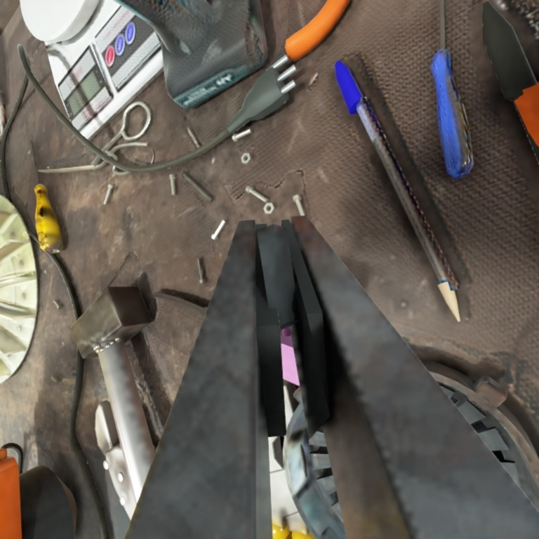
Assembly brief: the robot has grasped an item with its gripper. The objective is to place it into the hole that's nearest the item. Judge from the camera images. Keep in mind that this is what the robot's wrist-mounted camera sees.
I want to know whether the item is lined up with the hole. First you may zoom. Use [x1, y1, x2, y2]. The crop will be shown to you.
[220, 210, 350, 340]
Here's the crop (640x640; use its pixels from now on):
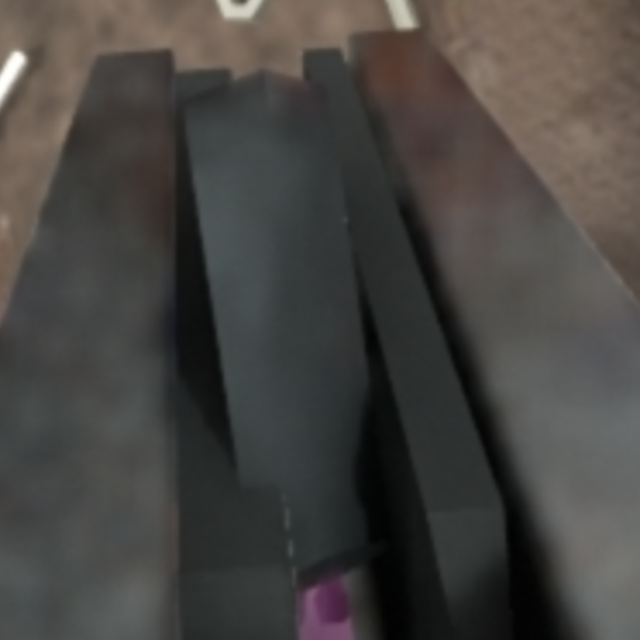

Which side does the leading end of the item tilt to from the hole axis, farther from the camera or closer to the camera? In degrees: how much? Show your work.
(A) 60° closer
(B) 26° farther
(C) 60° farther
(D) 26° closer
If it were straight, the item would be seen about 41° from end-on
It's seen about 15° from end-on
Its rear end leans 41 - 15 = 26° closer to the camera, so its leading end points farther from the camera
Final answer: B

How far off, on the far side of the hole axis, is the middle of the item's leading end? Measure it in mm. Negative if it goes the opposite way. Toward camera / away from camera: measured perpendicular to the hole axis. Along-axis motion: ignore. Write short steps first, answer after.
Leading end at (298, 617), hole at (338, 596)
Gap along the axis ≈ 1.0 mm
Pushed straight in, it lands at (299, 625)
Its miss has a component of 26.6 px closer to the camera
Scale that way ≈ 9.78 px/mm
Offset = 26.6 / 9.78 = 2.7 mm
Final answer: -2.7

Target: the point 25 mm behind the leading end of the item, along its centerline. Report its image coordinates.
(288, 510)

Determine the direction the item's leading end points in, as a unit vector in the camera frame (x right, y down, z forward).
[0.06, 0.48, 0.88]

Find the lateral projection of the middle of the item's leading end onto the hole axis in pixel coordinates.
(338, 587)
